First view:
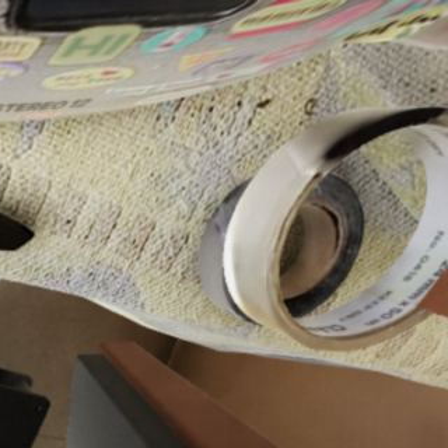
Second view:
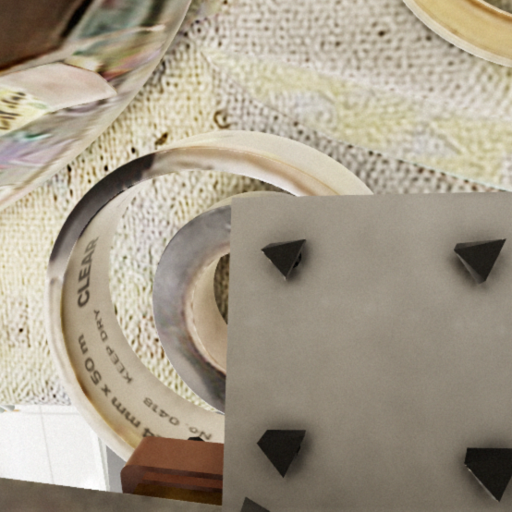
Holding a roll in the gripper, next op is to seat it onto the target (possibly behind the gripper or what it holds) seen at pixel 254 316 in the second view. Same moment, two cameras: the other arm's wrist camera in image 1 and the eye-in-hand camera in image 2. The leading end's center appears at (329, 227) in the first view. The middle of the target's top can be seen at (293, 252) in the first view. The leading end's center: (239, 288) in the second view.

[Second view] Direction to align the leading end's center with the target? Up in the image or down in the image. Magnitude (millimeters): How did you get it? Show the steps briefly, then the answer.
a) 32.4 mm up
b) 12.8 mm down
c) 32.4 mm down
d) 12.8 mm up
Leading end at (239, 288), target at (254, 316)
Gap along the axis ≈ 12.0 mm
Pushed straight on, it lands at (250, 276)
Its miss has a component of 40.1 px up in the image
Scale that way ≈ 3.14 px/mm
Offset = 40.1 / 3.14 = 12.8 mm
So: b
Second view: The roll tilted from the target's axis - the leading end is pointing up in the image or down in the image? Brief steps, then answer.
Leading end at (239, 288)
20 mm back along its center line: (220, 316)
If it were straight, that would be at (219, 312)
The difference has a component of 3.9 px down in the image
At about 3.76 px/mm, that's 3.9 / 3.76 = 1.0 mm
Its back end leans asin(1.0 / 20) = 3° that way, so its leading end points up in the image
So: up
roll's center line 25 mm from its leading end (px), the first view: (379, 238)
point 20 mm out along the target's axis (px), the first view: (327, 260)
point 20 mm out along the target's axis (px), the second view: (237, 342)
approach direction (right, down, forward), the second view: [0.28, -0.13, 0.95]
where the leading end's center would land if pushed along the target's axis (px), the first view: (308, 224)
